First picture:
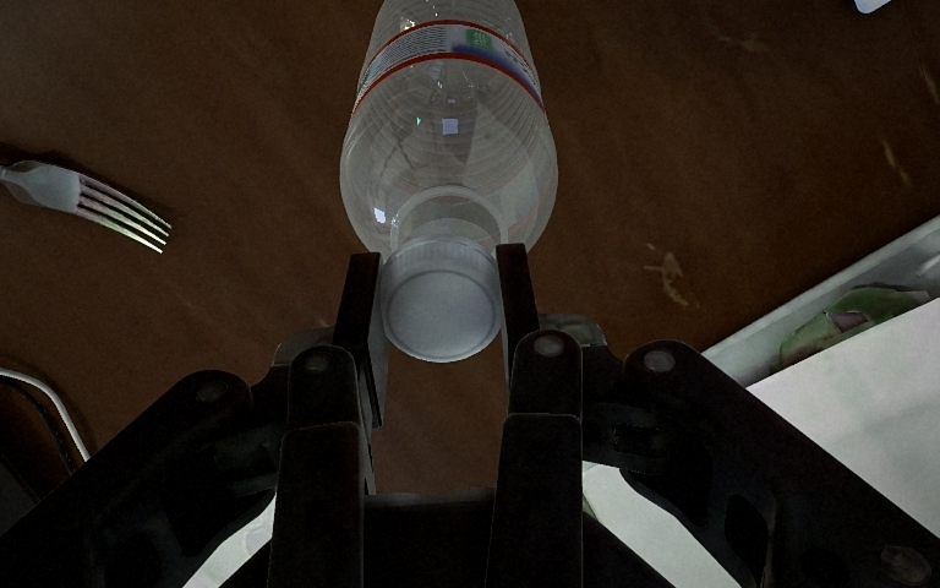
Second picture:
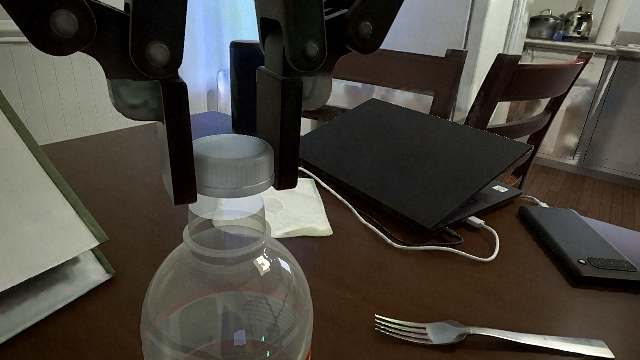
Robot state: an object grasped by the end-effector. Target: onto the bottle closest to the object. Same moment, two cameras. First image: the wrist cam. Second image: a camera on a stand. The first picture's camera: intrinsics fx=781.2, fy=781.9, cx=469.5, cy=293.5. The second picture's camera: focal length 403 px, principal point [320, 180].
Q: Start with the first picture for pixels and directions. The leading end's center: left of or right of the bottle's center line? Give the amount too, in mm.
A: Left, 1.8 mm
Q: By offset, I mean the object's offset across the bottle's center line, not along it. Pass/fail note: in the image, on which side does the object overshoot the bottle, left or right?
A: Left
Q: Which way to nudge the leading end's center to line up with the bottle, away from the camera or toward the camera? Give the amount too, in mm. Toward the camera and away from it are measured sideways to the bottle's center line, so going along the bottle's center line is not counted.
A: Toward, 2.0 mm
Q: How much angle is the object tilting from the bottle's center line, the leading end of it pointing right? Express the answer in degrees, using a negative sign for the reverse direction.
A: 0
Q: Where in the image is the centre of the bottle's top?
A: [449, 263]
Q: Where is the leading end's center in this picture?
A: [441, 286]
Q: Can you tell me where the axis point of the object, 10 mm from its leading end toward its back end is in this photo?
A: [441, 311]
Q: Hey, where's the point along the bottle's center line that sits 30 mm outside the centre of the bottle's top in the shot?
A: [449, 339]
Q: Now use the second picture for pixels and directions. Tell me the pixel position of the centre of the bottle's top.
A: [227, 201]
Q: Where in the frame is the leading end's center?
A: [230, 179]
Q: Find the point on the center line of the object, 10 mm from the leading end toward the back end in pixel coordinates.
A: [230, 151]
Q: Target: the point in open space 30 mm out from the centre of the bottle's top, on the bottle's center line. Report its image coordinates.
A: [224, 113]
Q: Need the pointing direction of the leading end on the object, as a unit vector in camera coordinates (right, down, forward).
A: [-0.07, 0.91, 0.40]
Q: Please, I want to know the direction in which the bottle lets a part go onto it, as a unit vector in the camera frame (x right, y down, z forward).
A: [-0.06, 0.91, 0.40]
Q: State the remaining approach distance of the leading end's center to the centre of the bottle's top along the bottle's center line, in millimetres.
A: 7.1 mm
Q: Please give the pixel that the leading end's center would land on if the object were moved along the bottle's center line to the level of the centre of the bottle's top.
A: [231, 198]
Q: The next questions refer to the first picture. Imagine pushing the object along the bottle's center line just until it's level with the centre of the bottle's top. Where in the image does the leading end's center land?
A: [441, 270]
